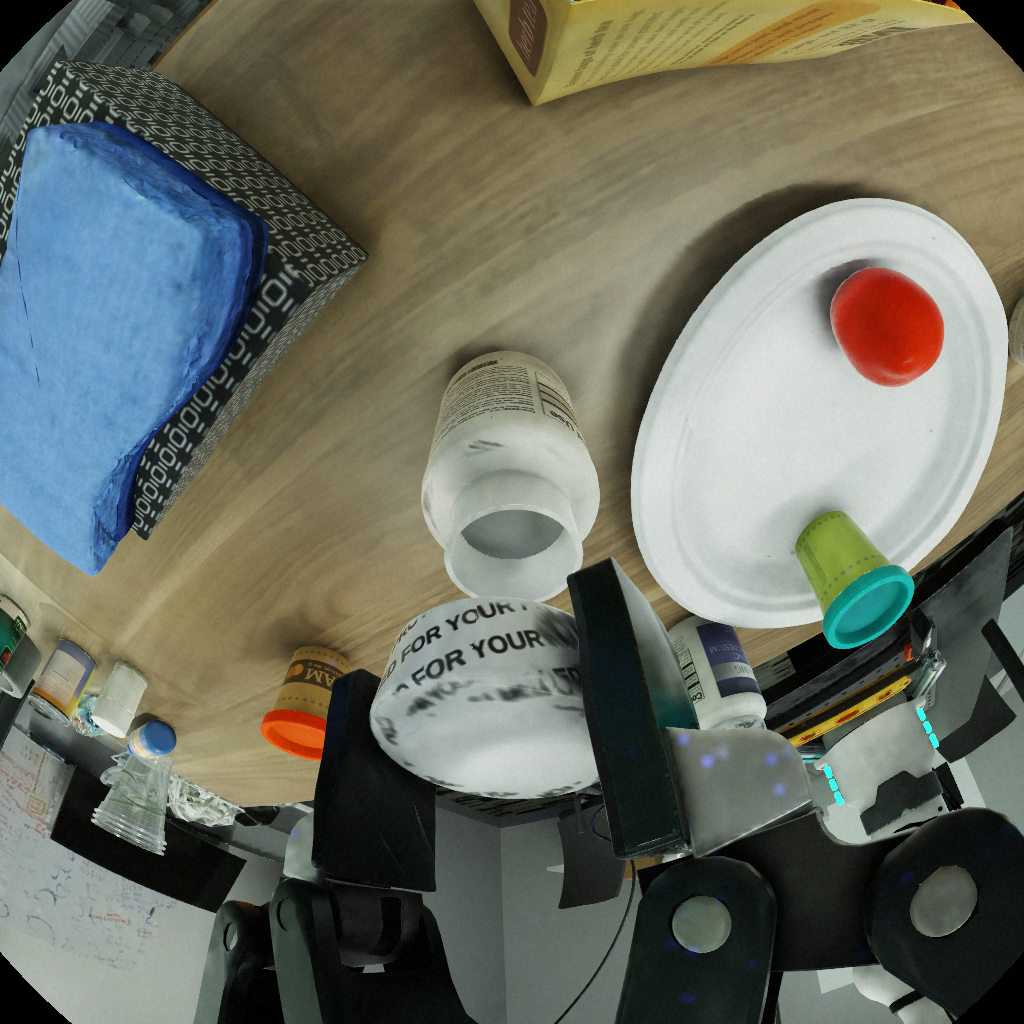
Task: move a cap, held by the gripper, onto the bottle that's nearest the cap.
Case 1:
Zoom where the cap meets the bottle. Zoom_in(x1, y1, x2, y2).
zoom_in(320, 380, 800, 860)
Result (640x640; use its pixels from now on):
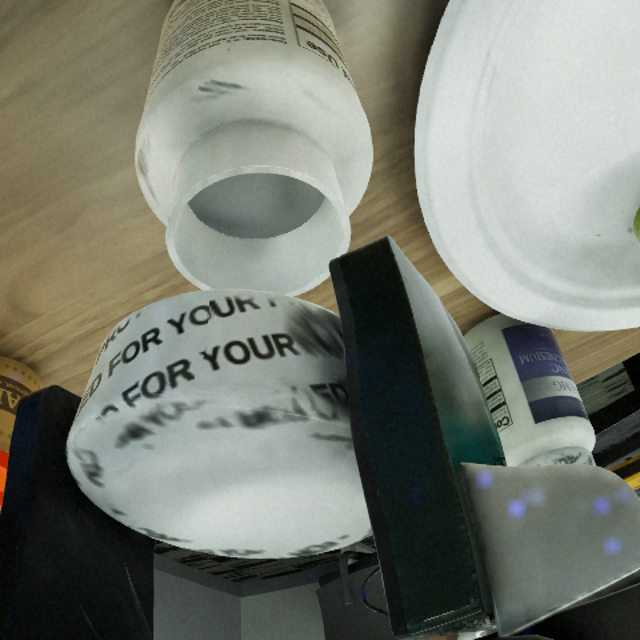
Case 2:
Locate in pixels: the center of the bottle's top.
[258, 241]
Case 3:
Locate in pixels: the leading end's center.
[247, 387]
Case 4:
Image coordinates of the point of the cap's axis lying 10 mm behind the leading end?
[241, 451]
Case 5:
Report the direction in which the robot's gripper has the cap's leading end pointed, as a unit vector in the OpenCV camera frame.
[0.06, -0.52, 0.85]
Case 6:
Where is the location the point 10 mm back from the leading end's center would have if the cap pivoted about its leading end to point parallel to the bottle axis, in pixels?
[249, 455]
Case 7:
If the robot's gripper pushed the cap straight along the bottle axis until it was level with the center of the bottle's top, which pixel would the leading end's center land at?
[243, 233]
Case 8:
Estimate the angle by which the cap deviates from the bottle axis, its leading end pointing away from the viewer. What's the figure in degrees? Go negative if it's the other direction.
6
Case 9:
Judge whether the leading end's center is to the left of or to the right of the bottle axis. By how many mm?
2.5 mm left
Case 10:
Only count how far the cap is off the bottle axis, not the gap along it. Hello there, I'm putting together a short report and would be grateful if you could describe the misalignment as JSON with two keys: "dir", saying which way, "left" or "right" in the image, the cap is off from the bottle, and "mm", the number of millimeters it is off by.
{"dir": "left", "mm": 2.5}
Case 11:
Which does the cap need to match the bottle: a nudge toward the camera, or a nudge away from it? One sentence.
It needs a nudge away from the camera.
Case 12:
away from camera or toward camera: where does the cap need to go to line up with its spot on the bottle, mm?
away from camera, 2.0 mm
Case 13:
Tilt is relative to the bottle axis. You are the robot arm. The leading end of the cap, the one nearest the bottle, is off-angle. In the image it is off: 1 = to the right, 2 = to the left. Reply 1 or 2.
1
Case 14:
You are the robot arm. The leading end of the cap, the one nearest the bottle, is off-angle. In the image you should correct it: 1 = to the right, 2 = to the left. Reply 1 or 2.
2
